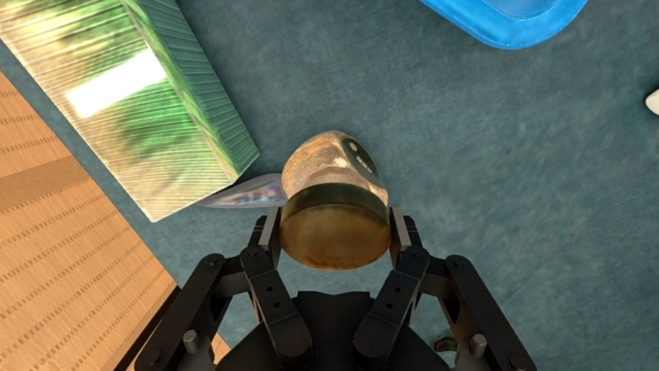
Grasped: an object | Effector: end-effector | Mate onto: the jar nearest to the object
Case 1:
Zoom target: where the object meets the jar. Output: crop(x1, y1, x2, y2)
crop(250, 130, 460, 340)
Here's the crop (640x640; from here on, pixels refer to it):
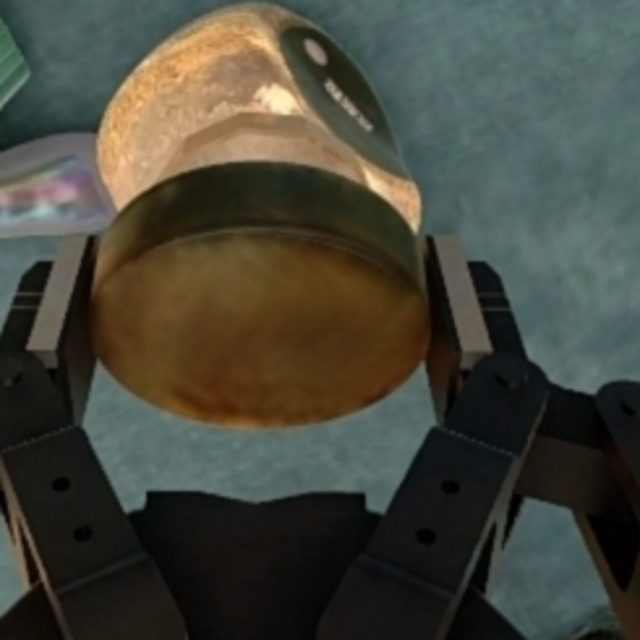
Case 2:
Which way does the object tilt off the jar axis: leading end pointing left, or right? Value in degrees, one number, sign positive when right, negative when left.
+1
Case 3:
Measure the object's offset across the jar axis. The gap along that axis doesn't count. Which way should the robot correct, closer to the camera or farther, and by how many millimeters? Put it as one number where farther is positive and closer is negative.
+9.7 mm
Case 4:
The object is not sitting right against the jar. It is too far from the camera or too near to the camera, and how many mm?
Too near to the camera, by 9.7 mm.
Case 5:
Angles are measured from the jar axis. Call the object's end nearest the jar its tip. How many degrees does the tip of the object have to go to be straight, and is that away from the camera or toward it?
26°, away from the camera
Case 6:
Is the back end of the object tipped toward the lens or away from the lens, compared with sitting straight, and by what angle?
Away from the lens, 26°
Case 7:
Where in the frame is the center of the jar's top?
(263,243)
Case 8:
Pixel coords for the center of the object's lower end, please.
(259,271)
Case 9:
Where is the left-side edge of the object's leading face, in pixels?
(99,271)
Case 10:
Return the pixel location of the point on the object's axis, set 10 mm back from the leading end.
(259,311)
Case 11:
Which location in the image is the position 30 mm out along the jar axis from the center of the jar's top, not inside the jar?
(265,300)
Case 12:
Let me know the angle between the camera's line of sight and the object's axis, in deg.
51
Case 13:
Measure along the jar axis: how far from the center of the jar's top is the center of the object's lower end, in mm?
36.4 mm
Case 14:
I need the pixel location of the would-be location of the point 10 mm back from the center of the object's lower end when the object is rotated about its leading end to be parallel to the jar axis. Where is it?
(260,294)
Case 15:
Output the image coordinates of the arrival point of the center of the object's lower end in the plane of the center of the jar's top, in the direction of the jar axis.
(258,206)
